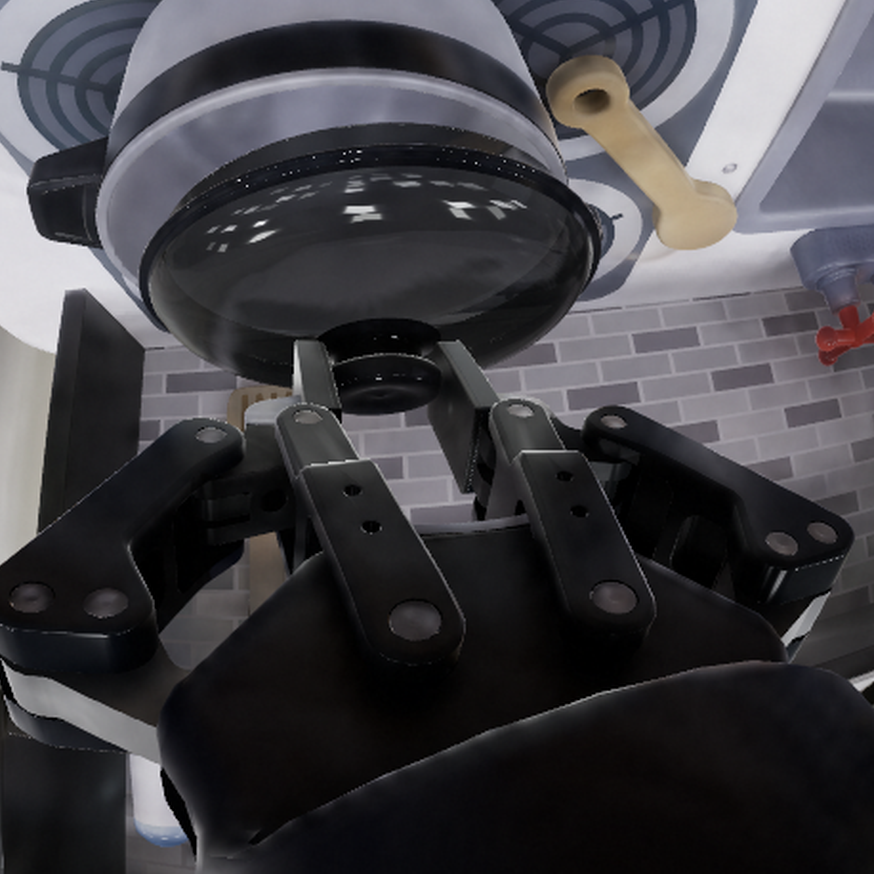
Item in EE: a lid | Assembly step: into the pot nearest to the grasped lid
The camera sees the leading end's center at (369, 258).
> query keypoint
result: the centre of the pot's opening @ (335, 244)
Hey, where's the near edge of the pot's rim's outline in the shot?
(314, 88)
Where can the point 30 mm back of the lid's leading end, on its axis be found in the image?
(378, 364)
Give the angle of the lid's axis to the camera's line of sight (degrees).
60.7°
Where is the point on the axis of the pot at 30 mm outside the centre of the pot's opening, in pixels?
(340, 350)
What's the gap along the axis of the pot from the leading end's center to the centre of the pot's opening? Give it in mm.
2.6 mm
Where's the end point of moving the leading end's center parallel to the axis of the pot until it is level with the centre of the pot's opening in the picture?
(368, 250)
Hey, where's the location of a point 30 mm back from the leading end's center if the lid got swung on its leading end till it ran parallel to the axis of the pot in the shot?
(377, 364)
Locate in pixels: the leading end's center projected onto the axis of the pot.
(335, 252)
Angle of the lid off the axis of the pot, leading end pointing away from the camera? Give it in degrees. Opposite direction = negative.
0.4
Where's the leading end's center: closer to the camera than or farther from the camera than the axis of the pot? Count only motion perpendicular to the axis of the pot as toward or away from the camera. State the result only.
farther
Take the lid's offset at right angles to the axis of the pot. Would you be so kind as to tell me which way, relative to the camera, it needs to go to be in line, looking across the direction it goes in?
Toward the camera
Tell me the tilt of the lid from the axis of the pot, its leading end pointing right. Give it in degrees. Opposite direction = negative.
-0.4
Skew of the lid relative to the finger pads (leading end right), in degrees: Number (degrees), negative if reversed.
0.4
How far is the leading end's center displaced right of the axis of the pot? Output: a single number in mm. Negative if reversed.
8.8
